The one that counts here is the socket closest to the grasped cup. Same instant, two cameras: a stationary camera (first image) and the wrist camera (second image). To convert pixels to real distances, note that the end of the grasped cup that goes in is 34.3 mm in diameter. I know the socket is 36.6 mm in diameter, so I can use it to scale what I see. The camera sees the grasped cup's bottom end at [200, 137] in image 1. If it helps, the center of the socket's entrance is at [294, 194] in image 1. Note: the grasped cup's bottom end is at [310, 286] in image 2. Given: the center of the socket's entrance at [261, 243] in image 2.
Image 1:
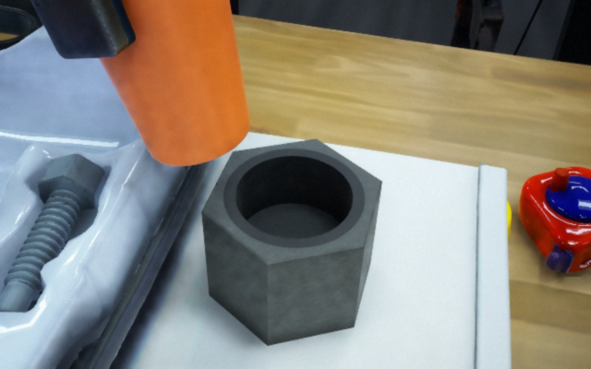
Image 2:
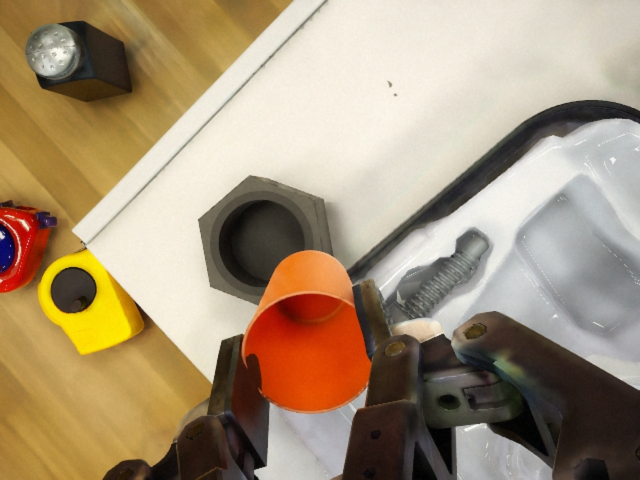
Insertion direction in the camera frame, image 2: [0.10, -0.07, 0.99]
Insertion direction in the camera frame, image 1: [-0.02, 0.73, 0.68]
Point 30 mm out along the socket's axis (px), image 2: [245, 250]
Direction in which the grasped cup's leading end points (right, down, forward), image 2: [-0.01, -0.32, 0.95]
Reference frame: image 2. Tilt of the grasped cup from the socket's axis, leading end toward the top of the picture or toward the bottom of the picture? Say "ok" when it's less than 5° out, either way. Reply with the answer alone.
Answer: Up
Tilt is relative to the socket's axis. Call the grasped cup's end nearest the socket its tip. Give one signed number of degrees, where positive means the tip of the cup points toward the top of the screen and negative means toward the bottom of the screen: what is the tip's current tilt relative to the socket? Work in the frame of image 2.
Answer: 14
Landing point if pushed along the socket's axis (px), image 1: [205, 197]
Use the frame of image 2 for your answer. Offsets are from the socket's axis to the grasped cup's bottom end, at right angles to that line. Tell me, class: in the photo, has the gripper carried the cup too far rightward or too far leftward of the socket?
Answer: It has carried it too far rightward.
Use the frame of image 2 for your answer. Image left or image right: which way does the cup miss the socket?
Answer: Image right
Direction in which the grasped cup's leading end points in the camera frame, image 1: [0.21, 0.80, 0.56]
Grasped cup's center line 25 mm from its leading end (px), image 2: [309, 316]
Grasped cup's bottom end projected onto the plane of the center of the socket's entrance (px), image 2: [316, 278]
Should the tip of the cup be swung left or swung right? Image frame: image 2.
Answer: It should be swung right.
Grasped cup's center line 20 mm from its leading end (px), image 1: [179, 75]
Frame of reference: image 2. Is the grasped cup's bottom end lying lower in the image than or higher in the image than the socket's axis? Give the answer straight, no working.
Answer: Lower
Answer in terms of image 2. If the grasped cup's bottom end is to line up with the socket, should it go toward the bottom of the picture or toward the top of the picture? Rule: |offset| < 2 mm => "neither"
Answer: Up
